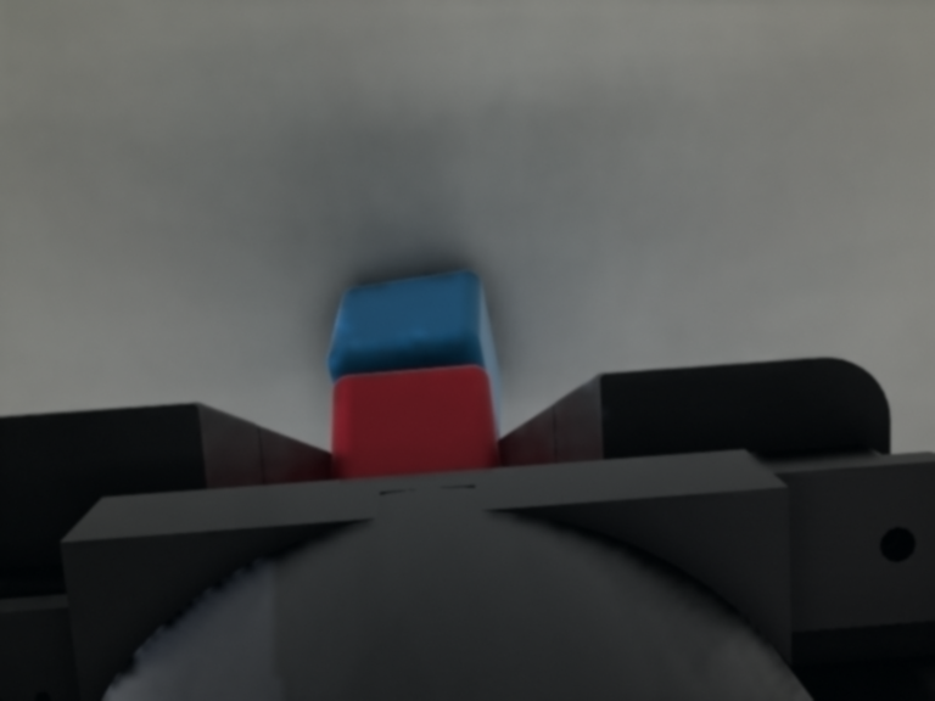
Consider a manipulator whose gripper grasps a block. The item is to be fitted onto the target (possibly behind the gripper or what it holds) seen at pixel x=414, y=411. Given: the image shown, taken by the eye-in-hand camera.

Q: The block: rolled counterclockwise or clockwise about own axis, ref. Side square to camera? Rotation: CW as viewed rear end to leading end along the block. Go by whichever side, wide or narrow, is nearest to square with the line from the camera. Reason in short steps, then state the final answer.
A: Across its leading end, its midline runs from x=342, y=427 to x=488, y=415
Square to the camera, that would run from x=342, y=425 to x=488, y=417
So it's rolled about 2° counterclockwise
Answer: Counterclockwise
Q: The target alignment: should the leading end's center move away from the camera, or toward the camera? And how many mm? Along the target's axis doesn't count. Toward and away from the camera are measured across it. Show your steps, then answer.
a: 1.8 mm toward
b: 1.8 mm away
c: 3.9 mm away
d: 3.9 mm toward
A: Leading end at x=415, y=421, target at x=414, y=411
Gap along the axis ≈ 5.5 mm
Pushed straight on, it lands at x=417, y=402
Its miss has a component of 8.7 px toward the camera
Scale that way ≈ 4.82 px/mm
Offset = 8.7 / 4.82 = 1.8 mm
Answer: b
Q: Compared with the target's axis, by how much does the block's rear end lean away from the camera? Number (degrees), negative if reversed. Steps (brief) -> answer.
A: If it were straight, the block would be seen about 35° from end-on
It's seen about 45° from end-on
Its rear end leans 45 - 35 = 10° away from the camera, so its leading end points toward the camera
Answer: 10
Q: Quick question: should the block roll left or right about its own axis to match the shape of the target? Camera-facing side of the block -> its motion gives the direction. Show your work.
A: Across its leading end, its midline runs from x=342, y=427 to x=488, y=415
Matched to the target, that would run from x=344, y=434 to x=487, y=408
So it's rolled about 8° right
Answer: Left
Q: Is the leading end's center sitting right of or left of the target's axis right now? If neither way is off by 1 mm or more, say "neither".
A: neither
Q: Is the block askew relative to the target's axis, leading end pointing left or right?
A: Left
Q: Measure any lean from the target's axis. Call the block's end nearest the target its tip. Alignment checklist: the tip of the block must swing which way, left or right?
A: right
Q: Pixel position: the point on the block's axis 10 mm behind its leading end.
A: x=418, y=465
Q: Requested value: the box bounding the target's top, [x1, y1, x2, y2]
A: [325, 339, 499, 477]
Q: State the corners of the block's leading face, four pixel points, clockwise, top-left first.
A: x=332, y=370, x=486, y=358, x=491, y=467, x=351, y=479
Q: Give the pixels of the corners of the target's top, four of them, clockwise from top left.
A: x=325, y=361, x=474, y=339, x=499, y=458, x=359, y=477
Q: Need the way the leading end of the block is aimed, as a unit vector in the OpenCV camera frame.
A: [-0.07, -0.66, 0.74]
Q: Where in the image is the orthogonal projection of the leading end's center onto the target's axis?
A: x=412, y=429
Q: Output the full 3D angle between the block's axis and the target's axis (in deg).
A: 12 deg
